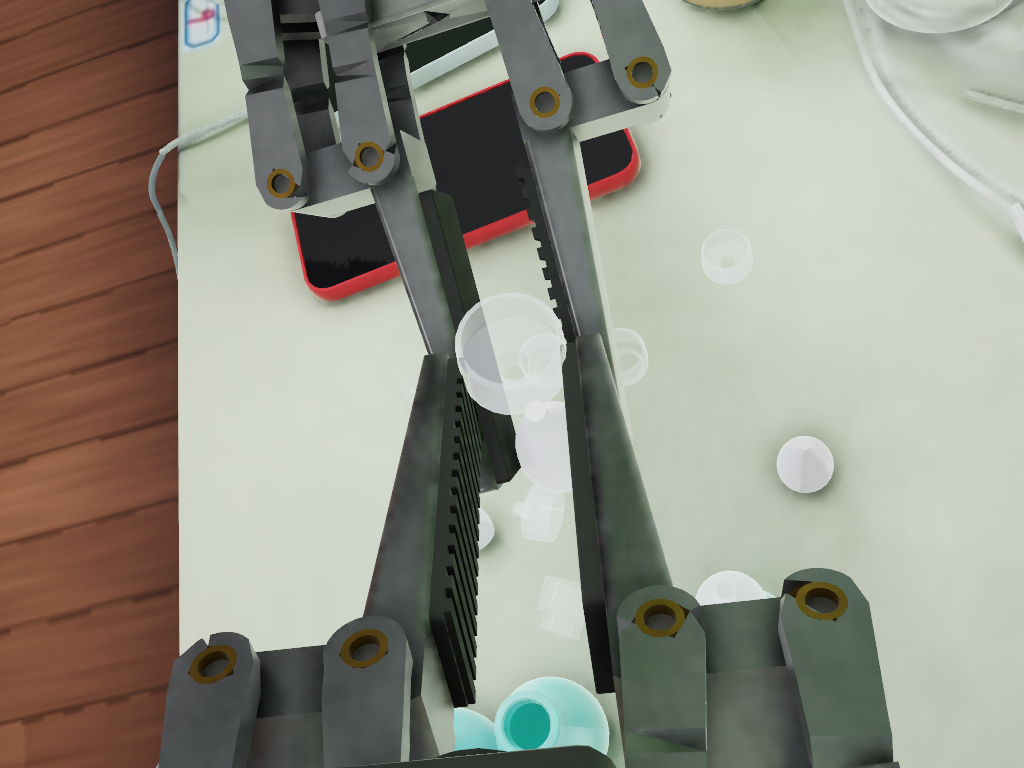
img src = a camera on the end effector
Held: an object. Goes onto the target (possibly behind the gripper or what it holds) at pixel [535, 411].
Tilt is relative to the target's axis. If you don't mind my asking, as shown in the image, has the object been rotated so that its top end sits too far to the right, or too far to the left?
Its top end sits 10° too far to the right.
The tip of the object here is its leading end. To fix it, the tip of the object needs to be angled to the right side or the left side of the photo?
It needs to be angled to the right side.
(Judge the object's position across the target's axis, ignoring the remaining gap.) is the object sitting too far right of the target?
yes
